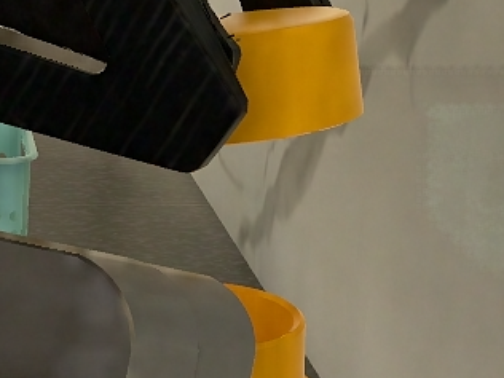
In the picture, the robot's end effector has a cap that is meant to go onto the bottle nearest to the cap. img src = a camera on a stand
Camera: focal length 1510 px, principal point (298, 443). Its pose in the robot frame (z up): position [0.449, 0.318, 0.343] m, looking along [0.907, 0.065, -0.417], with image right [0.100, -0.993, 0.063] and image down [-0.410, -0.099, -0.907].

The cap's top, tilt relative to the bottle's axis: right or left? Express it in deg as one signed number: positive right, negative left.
-10
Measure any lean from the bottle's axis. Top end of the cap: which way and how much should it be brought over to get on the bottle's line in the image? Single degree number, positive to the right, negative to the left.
10°
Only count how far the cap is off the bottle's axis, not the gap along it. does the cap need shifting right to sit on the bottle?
no
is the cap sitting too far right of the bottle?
yes
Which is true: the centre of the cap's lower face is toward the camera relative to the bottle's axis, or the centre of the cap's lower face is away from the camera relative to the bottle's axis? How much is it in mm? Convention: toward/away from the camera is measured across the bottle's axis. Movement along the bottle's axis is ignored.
Away, 15.3 mm
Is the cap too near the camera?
No
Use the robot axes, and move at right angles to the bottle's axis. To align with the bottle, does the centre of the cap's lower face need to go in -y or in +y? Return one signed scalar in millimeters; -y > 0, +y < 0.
-2.5
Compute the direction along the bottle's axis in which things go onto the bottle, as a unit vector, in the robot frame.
[0.00, 0.00, -1.00]
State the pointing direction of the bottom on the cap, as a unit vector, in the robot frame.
[-0.05, -0.18, -0.98]
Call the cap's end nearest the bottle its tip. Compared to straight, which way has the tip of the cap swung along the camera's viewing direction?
Toward the camera
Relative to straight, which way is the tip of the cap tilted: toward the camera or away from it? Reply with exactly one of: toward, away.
toward
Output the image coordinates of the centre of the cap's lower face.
(249, 125)
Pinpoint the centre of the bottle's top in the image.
(204, 312)
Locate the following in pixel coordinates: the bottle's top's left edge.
(102, 307)
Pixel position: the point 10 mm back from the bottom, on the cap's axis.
(240, 44)
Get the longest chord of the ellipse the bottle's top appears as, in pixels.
203 px
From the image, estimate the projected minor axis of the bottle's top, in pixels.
69 px
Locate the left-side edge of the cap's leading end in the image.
(136, 138)
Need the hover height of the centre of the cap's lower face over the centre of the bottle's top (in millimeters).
19.9 mm
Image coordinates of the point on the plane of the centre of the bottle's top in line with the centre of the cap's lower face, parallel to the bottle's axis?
(242, 275)
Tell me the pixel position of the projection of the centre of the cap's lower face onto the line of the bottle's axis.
(211, 153)
